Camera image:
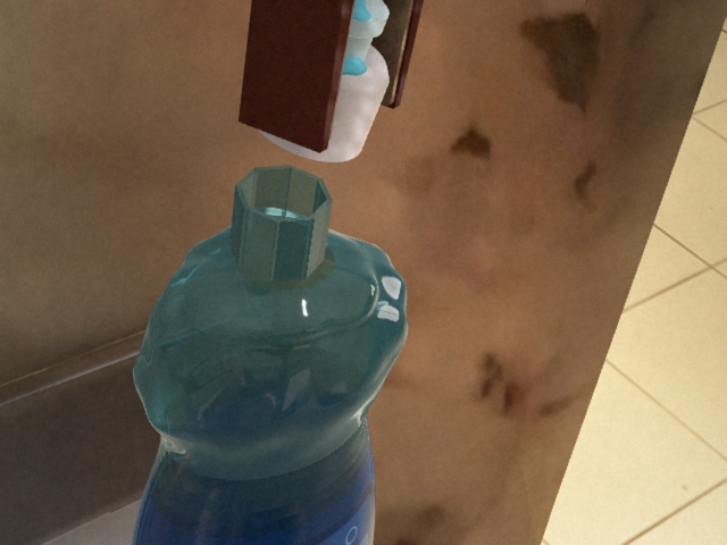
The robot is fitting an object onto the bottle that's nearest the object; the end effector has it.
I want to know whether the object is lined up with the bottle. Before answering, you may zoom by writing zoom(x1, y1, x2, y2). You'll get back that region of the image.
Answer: zoom(70, 0, 440, 370)
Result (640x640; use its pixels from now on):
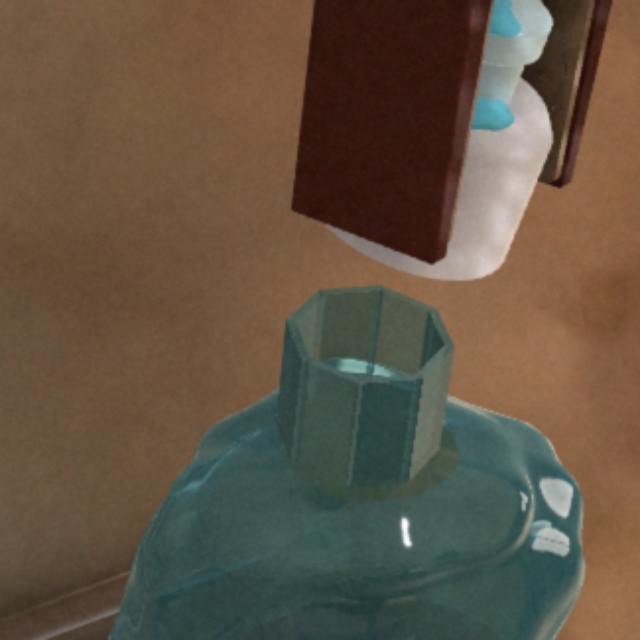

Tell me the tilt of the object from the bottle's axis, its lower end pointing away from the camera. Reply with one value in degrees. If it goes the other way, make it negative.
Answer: -5

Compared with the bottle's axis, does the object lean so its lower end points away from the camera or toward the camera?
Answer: Toward

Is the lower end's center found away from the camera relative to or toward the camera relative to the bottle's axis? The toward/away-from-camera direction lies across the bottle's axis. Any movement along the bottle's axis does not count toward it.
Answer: Away

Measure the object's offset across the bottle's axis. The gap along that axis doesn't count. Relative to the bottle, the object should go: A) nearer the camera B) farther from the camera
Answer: A

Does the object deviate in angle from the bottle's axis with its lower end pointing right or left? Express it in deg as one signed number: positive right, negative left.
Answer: -12

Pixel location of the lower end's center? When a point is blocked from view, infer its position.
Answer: [408, 218]

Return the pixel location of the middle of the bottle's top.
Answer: [370, 333]

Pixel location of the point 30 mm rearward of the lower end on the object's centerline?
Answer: [477, 45]

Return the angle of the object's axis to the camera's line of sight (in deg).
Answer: 62°

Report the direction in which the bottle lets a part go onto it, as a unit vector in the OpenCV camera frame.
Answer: [-0.13, 0.76, 0.63]

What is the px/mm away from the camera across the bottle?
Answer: 3.9

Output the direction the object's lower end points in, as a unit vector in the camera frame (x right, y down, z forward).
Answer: [-0.35, 0.77, 0.54]

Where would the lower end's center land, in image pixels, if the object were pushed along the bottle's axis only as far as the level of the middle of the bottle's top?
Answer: [395, 313]
